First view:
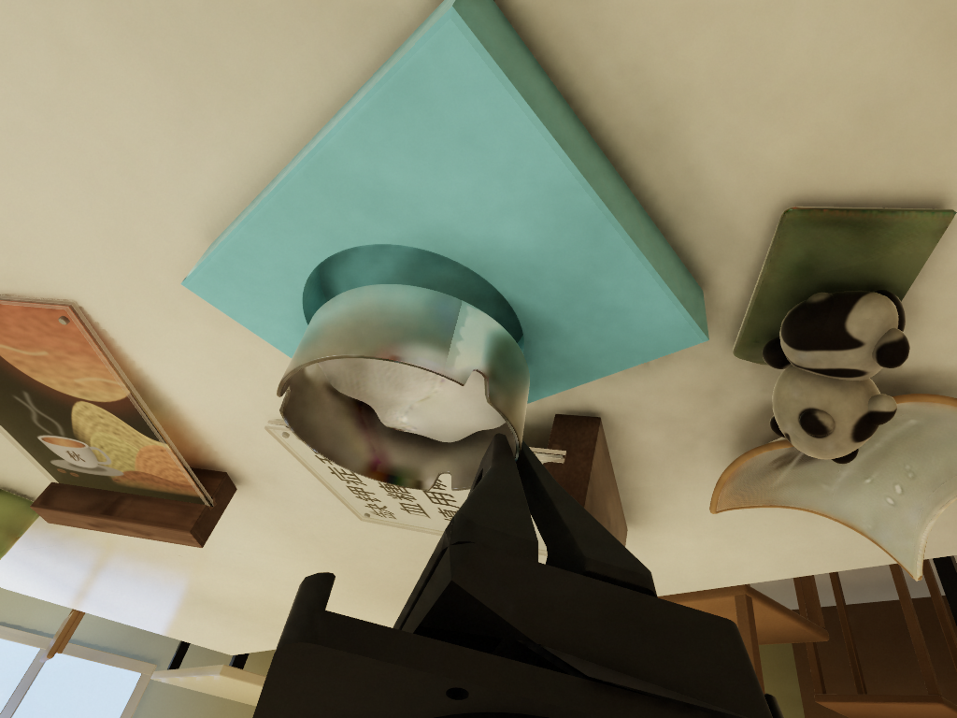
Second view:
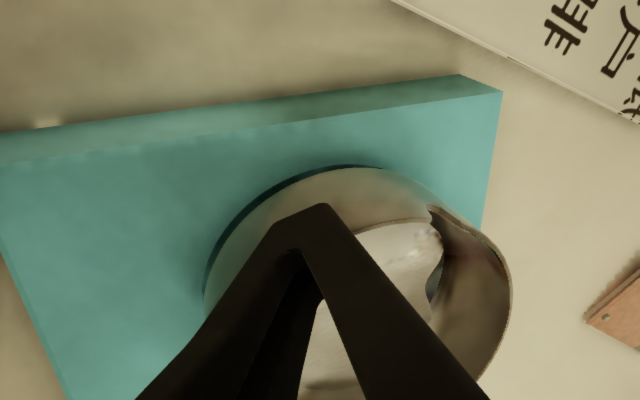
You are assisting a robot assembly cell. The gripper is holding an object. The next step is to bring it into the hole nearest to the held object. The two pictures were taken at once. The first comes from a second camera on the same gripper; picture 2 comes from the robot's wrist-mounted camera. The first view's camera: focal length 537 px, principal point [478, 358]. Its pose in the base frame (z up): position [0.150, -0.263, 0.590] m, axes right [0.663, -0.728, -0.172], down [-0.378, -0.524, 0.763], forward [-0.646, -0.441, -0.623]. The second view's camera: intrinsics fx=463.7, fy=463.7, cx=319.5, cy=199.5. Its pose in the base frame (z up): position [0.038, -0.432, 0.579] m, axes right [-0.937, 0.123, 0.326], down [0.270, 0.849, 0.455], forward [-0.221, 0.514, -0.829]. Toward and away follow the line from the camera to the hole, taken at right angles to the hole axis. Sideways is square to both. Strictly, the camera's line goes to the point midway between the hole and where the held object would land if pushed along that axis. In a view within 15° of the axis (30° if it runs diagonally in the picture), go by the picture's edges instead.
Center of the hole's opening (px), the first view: [412, 334]
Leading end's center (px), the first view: [419, 364]
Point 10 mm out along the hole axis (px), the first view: [405, 354]
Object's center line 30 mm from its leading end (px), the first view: [398, 434]
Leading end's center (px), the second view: [337, 285]
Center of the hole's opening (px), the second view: [329, 279]
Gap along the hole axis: 11 mm
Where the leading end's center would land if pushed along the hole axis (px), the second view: [325, 266]
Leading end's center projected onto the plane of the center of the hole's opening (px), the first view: [426, 342]
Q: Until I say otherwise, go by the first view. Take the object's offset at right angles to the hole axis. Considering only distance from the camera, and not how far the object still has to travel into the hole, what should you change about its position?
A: Move it closer to the camera
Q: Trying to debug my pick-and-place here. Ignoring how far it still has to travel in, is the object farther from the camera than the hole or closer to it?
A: Farther
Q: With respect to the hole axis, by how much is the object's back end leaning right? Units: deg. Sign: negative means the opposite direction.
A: 0
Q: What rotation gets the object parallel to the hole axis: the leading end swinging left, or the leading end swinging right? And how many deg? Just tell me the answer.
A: 0°
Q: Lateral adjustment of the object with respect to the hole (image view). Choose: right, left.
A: Left
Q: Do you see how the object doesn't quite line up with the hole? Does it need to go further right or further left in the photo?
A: It needs to go further left.
